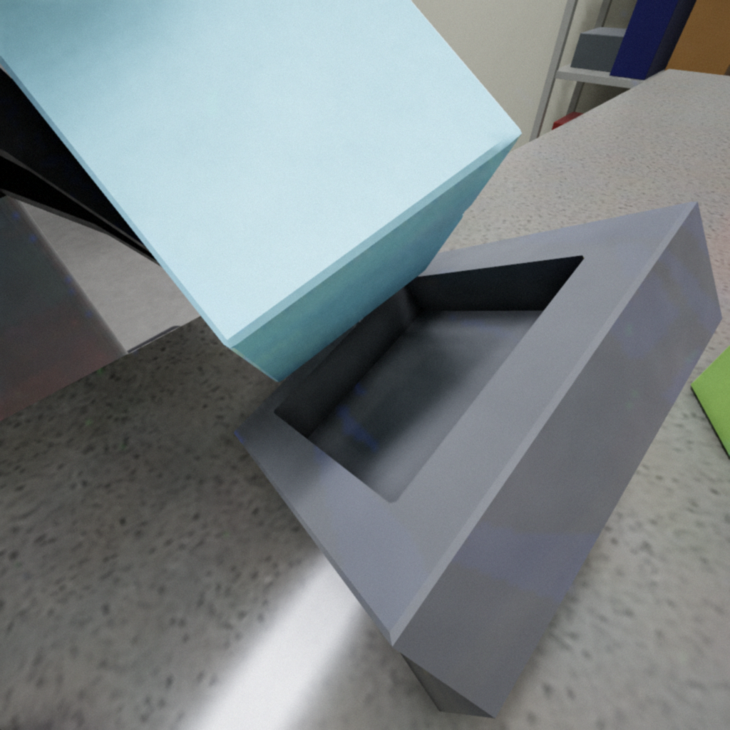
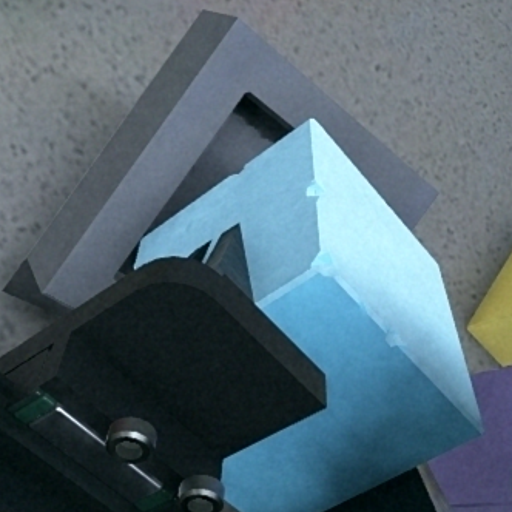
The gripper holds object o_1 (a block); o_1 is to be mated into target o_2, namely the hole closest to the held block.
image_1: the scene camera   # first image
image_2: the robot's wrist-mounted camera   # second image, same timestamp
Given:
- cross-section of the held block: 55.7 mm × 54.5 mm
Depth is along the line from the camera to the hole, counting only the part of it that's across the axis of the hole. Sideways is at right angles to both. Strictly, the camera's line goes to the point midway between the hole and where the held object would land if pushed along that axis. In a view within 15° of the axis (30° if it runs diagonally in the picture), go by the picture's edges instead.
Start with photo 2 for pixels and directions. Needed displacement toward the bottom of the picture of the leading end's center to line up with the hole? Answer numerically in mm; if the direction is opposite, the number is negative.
+2.7
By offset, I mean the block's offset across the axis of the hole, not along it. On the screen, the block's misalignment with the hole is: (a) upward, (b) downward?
(a) upward
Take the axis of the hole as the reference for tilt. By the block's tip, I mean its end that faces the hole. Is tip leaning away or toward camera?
away
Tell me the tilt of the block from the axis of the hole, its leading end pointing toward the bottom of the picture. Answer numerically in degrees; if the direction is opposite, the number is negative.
-26
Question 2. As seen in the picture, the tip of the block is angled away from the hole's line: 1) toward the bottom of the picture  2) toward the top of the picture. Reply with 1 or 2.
2
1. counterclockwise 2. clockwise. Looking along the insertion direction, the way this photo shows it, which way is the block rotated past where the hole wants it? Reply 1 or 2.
2
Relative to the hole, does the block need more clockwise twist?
No.
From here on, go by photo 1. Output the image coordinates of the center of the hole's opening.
[399, 348]
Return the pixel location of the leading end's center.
[366, 293]
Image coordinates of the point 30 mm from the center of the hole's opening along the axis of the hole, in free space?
[320, 242]
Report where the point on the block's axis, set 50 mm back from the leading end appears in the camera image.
[221, 115]
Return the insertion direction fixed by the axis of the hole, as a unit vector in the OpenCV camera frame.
[0.57, 0.70, 0.43]
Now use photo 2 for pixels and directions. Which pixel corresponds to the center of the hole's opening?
[260, 240]
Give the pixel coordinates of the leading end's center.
[290, 251]
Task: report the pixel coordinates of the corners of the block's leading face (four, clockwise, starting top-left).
[139, 239], [312, 115], [438, 264], [271, 362]
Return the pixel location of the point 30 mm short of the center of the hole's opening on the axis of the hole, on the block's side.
[308, 280]
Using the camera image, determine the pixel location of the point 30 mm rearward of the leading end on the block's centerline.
[292, 327]
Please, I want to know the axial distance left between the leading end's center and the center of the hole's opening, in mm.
16.3 mm
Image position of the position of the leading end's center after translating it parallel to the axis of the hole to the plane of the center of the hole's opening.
[265, 232]
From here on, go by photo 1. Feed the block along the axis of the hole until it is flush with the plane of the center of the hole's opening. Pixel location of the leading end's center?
[406, 348]
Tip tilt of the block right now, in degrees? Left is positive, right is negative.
-3°
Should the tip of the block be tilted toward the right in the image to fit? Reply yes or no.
no
